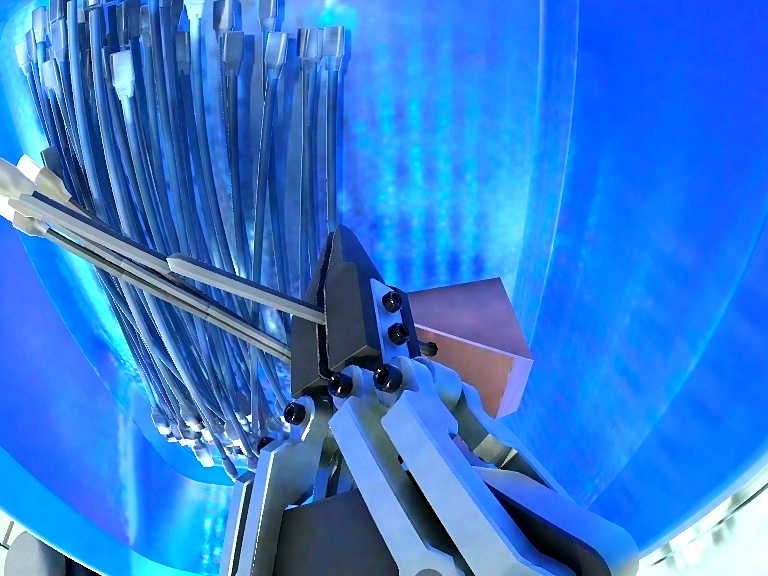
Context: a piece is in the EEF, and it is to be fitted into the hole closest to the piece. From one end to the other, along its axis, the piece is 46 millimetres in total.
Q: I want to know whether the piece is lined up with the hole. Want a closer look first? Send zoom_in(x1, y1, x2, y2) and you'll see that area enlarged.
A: zoom_in(370, 300, 470, 400)
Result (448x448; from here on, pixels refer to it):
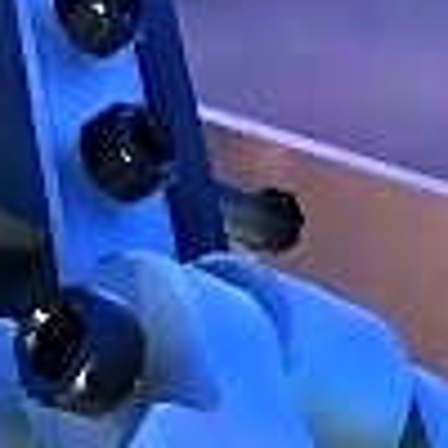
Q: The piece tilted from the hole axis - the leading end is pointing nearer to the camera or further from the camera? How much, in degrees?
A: Unclear from this view: somewhere between 17 degrees nearer and 27 degrees further. A closer look or another angle would help.
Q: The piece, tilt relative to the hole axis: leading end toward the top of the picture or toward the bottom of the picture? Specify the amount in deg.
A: Hard to tell from this view: somewhere between 0 degrees and 41 degrees down. I'd look again from closer, or from another side.
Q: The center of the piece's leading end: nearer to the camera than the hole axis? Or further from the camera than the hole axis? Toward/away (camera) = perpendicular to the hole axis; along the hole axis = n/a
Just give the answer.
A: Further
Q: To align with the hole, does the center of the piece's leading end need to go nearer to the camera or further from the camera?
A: Nearer
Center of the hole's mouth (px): [271, 221]
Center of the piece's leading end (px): [246, 218]
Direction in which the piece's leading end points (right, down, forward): [0.66, 0.30, 0.69]
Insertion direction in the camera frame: [0.53, 0.20, 0.82]
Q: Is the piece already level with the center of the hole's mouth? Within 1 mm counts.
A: Yes
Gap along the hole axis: 0.3 mm
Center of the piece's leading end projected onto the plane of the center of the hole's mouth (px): [247, 218]
